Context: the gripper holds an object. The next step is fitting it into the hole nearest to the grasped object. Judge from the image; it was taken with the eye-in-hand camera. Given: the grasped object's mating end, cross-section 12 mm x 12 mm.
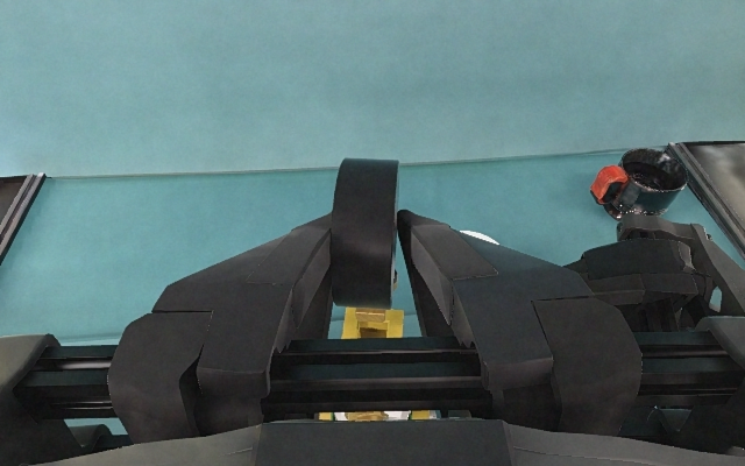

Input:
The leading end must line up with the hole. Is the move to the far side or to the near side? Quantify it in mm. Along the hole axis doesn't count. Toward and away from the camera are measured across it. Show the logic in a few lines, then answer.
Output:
Leading end at (371, 311), hole at (372, 333)
Gap along the axis ≈ 11.9 mm
Pushed straight in, it lands at (371, 325)
Its miss has a component of 8.2 px to the far side
Scale that way ≈ 2.07 px/mm
Offset = 8.2 / 2.07 = 4.0 mm
So: Near side, 4.0 mm
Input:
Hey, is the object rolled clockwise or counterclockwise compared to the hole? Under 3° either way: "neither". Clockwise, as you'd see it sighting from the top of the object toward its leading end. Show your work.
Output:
Across its leading end, its midline runs from (358, 310) to (385, 312)
Matched to the hole, that would run from (358, 310) to (384, 312)
So it's rolled about 1° counterclockwise
So: neither
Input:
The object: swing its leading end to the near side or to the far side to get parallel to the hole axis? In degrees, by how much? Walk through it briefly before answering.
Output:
Leading end at (371, 311)
50 mm back along its center line: (368, 234)
If it were straight, that would be at (372, 236)
The difference has a component of 2.2 px to the far side
At about 2.3 px/mm, that's 2.2 / 2.3 = 1.0 mm
Its top leans asin(1.0 / 50) = 1° that way, so its leading end points to the near side
So: Far side, 1°
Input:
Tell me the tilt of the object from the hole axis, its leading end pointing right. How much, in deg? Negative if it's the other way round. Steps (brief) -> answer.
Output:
Leading end at (371, 311)
50 mm back along its center line: (368, 234)
If it were straight, that would be at (372, 236)
The difference has a component of 3.5 px left
At about 2.95 px/mm, that's 3.5 / 2.95 = 1.2 mm
Its top leans asin(1.2 / 50) = 1° that way, so its leading end points right
So: 1
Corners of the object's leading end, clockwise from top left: (360, 299), (385, 301), (384, 324), (357, 322)
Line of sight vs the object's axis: 31°
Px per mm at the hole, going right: 2.3
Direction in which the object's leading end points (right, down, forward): [0.02, 0.65, 0.76]
